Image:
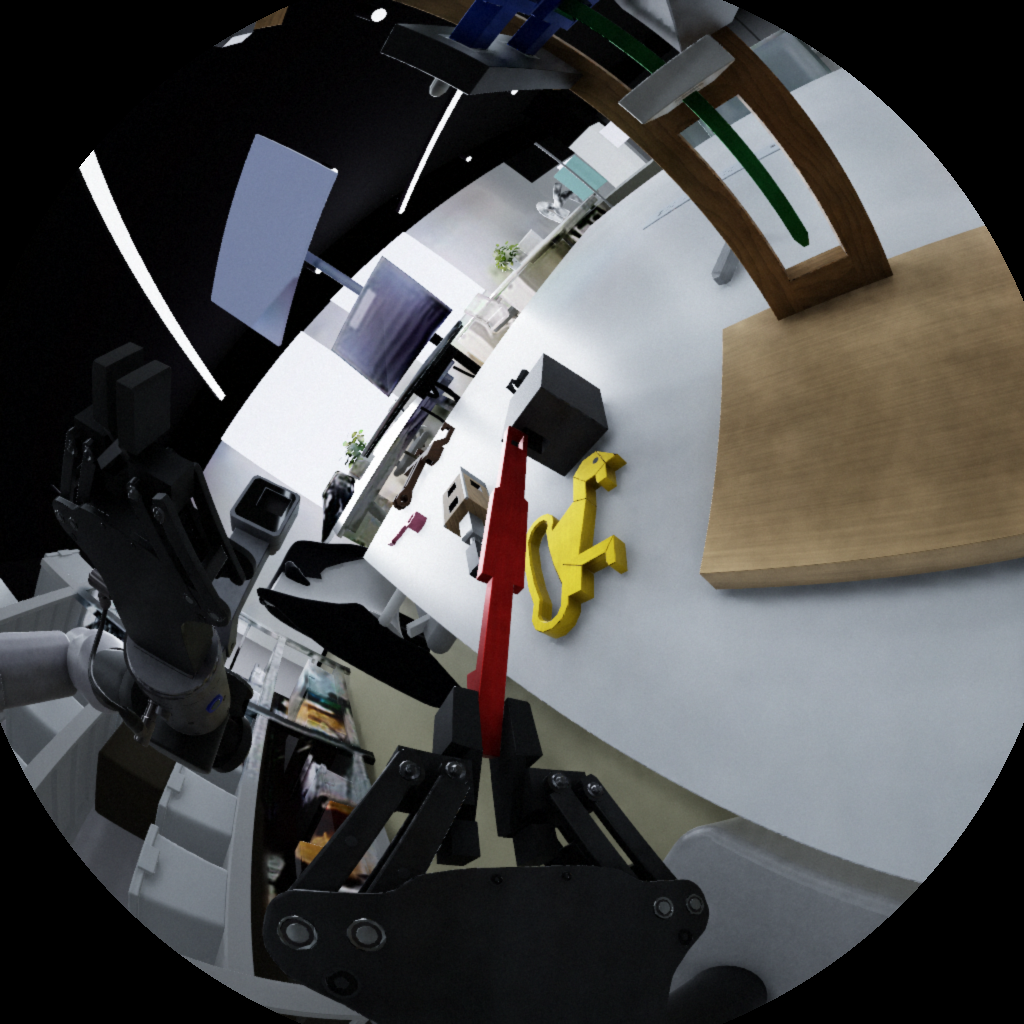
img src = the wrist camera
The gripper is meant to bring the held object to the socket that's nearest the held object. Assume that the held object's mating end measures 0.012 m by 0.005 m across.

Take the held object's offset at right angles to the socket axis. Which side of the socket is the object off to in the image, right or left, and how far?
Left, 9.7 mm

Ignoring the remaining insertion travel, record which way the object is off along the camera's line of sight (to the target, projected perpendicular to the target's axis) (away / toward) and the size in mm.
Toward, 6.6 mm

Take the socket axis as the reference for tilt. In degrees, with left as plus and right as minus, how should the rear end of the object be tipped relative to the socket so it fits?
+2°

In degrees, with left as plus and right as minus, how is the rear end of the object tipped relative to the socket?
-2°

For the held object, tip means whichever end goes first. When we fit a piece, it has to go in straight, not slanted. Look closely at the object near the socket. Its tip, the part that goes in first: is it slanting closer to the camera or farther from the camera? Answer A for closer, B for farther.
B

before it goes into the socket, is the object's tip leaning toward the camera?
no
